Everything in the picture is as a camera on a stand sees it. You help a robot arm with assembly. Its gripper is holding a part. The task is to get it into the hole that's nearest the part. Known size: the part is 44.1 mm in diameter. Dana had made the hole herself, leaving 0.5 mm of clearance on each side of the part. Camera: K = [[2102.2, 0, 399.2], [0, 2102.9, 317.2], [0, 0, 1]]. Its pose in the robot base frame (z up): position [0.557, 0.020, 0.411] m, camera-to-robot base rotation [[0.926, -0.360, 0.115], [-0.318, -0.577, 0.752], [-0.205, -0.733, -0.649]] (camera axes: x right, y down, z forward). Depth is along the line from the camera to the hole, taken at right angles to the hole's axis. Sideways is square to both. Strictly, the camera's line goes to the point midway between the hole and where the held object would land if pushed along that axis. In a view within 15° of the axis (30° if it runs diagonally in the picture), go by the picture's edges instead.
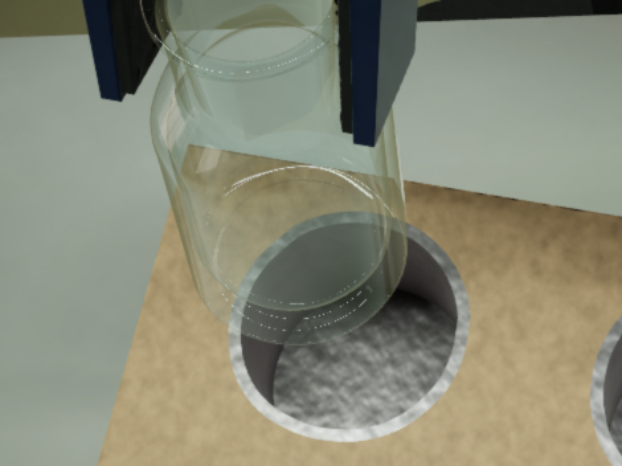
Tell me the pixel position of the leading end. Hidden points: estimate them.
(298, 253)
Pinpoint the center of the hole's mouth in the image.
(347, 325)
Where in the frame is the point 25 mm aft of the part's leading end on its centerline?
(286, 189)
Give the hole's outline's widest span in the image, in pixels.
221
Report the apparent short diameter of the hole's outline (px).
203
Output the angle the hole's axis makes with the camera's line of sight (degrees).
21
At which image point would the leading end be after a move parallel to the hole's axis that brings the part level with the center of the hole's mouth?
(309, 277)
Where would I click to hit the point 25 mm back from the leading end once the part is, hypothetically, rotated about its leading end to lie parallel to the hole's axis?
(277, 205)
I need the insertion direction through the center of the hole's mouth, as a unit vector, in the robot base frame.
[0.10, 0.47, -0.88]
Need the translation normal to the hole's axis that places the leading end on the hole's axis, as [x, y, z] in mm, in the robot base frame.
[3.2, -11.8, -6.0]
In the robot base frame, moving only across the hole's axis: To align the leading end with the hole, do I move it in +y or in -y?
-y
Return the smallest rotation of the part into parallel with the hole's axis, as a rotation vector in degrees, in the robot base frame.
[6, -6, -2]
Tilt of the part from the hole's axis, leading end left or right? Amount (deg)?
6° left
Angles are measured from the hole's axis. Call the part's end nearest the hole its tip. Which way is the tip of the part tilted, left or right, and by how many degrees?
Left, 6 degrees
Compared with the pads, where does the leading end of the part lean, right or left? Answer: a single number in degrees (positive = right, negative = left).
-1
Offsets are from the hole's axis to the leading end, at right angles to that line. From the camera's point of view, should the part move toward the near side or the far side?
Toward the near side.
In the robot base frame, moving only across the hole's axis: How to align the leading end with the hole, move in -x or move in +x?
+x
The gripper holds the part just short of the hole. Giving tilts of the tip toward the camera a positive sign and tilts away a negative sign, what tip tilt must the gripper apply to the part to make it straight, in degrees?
-6°
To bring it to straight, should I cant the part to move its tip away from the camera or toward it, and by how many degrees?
Tip away from the camera, 6°
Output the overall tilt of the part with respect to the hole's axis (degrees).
9
